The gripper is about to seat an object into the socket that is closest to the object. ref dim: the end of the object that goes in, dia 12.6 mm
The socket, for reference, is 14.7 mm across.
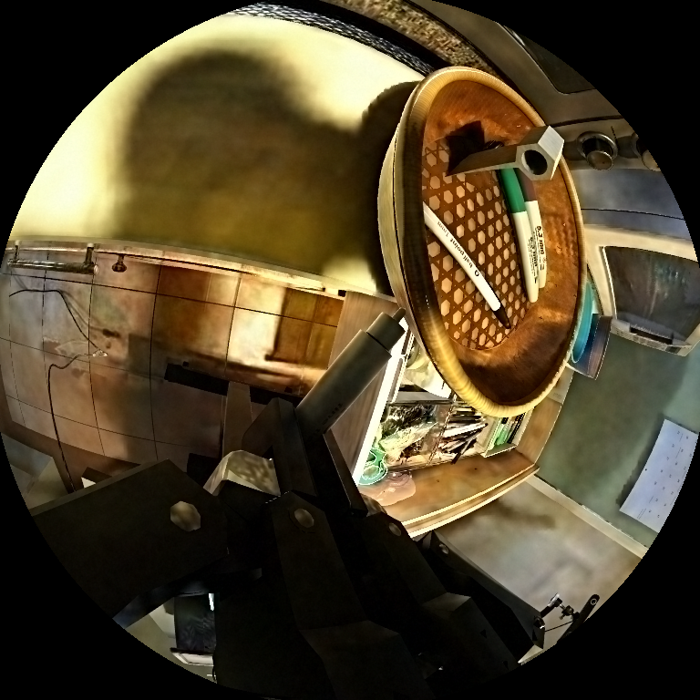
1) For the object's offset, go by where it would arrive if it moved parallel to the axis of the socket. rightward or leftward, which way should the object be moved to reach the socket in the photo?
rightward
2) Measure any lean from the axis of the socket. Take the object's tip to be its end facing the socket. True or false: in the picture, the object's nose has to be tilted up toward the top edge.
False
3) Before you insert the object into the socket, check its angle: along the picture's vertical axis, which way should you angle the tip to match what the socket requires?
Down
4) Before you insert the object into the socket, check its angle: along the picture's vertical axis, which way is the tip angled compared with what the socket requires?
Up
